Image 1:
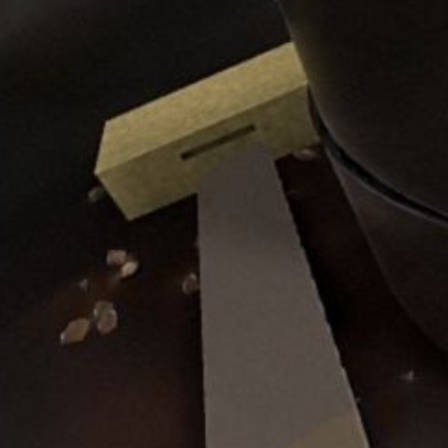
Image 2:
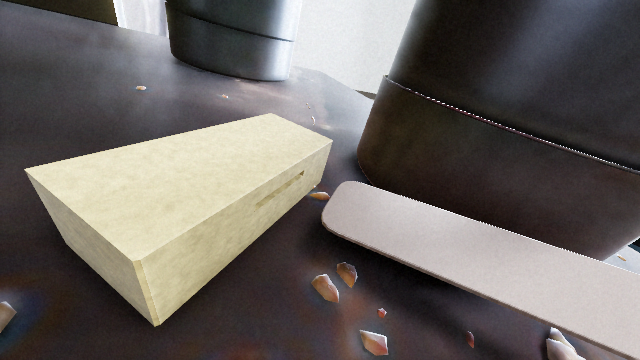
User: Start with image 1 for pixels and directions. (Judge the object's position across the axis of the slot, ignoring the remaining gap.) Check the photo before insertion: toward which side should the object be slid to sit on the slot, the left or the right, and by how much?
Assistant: The left, 4.0 mm

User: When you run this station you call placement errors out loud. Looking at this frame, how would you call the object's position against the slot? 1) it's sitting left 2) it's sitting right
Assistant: 2

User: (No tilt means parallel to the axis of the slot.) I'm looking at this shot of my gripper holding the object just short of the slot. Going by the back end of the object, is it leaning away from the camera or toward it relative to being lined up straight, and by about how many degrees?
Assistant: Toward the camera, 7°

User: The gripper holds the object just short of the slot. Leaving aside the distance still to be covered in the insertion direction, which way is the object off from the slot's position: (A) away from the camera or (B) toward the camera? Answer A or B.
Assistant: B

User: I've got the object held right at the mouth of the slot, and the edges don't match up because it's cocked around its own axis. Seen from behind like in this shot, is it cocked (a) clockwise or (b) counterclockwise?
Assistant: b
